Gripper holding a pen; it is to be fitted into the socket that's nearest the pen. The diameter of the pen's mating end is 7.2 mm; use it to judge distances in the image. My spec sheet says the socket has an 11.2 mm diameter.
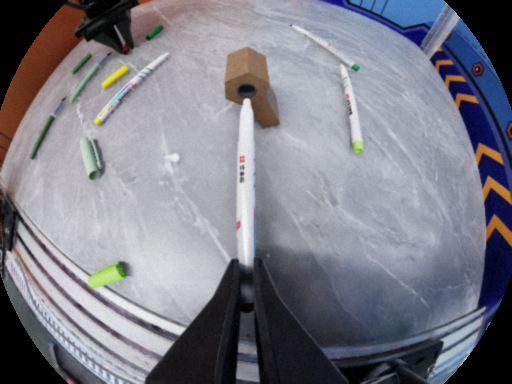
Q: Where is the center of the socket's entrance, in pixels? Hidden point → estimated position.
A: (246, 91)

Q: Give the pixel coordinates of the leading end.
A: (247, 95)

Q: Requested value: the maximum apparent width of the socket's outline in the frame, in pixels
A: 18

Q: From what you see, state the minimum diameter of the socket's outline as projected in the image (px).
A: 12

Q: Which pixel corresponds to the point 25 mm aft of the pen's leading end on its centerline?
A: (246, 129)

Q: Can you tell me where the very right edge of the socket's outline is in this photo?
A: (255, 90)

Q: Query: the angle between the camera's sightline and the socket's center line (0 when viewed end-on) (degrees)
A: 42

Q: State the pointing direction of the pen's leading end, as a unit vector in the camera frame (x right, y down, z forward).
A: [0.00, -1.00, 0.10]

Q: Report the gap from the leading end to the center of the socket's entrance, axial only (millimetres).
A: 1.4

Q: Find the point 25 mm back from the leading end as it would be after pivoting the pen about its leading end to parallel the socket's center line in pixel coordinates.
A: (247, 125)

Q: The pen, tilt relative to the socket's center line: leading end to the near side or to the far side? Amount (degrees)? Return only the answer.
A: 11° to the near side

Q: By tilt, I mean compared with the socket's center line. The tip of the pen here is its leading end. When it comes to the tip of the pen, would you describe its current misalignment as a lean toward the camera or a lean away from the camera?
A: Toward

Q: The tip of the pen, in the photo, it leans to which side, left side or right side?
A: right

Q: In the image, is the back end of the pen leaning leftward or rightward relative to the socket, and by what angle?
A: Leftward, 2°

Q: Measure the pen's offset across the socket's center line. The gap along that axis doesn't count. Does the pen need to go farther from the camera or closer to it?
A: Closer to the camera, by 2.8 mm.

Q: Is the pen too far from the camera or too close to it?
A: Too far from the camera, by 2.8 mm.

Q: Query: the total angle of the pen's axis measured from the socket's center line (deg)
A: 11
